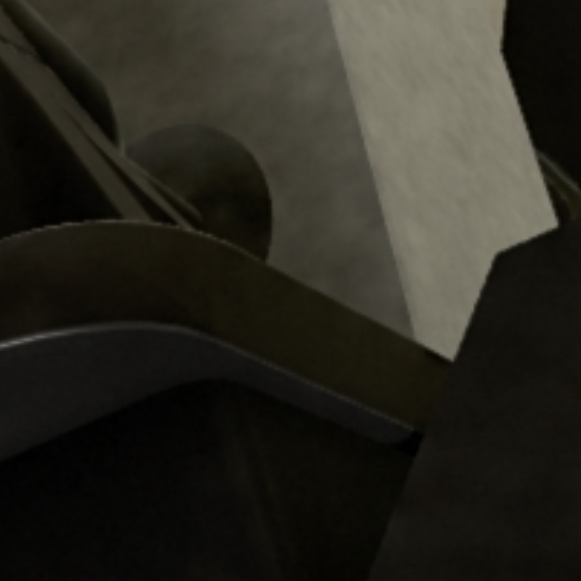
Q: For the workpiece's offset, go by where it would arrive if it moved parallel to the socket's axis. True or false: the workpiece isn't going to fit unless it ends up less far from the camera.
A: False
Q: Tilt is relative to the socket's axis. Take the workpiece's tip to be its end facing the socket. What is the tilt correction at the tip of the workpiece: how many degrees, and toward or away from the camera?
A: 3° toward the camera
